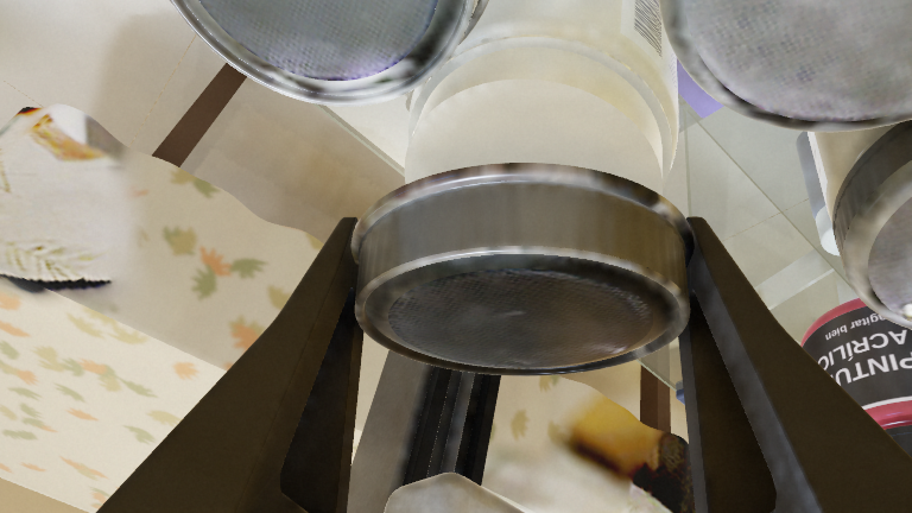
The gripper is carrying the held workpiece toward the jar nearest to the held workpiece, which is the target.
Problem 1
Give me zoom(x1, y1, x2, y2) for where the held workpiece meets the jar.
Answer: zoom(340, 0, 850, 510)
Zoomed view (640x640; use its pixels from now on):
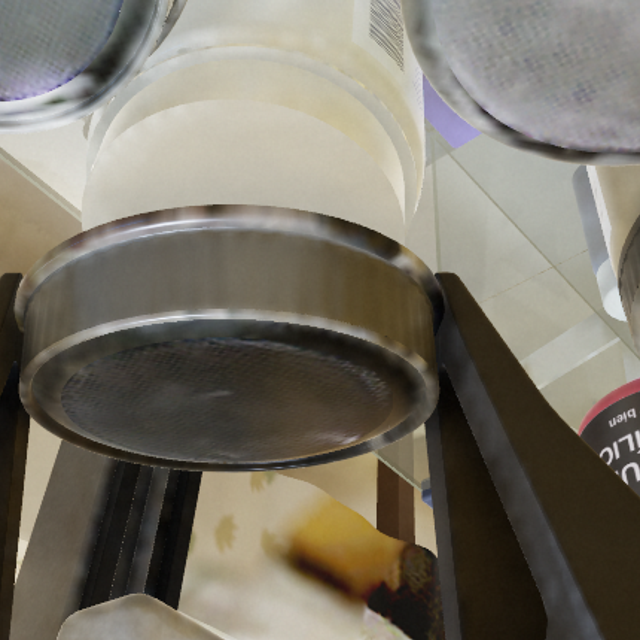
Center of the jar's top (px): x=237, y=240
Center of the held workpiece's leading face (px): x=224, y=326
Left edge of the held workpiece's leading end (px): x=16, y=318
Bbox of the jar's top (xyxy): [81, 99, 403, 347]
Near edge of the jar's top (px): x=262, y=100
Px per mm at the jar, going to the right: 5.3
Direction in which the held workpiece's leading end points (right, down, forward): [0.04, -0.89, 0.46]
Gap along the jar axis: 23.1 mm
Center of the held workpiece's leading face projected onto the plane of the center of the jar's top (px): x=240, y=237
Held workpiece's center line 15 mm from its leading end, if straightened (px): x=211, y=394

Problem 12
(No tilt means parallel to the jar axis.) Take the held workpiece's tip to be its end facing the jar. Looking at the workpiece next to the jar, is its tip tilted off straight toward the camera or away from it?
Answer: Its tip is tilted off toward the camera.

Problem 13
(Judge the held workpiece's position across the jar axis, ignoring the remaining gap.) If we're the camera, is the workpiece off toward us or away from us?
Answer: toward us

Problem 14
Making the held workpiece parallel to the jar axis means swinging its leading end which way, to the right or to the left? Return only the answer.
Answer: Right

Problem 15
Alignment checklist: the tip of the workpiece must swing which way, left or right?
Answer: right
